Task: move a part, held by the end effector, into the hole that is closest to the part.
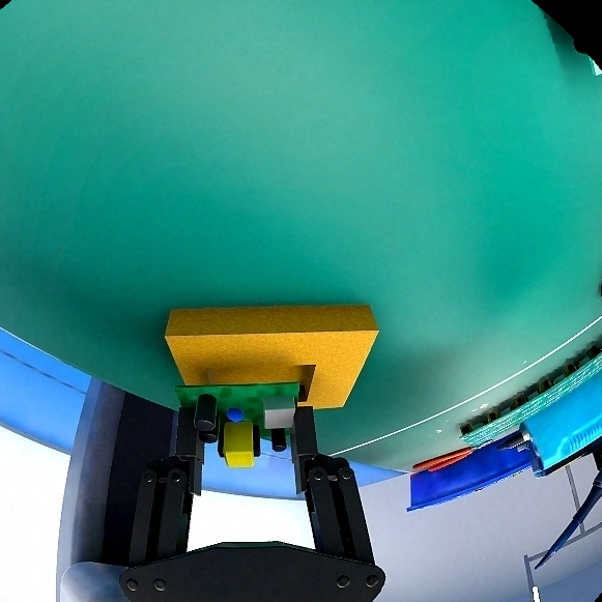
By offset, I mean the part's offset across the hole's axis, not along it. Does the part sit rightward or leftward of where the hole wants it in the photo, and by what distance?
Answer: Leftward, 10 mm
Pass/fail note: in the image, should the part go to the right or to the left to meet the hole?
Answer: To the right
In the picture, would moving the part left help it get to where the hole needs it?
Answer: No
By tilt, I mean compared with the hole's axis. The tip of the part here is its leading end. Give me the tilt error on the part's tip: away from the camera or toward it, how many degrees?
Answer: Away from the camera, 12.7°
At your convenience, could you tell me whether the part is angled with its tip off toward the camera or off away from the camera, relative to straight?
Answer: Away
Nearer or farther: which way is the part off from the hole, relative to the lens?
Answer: Nearer
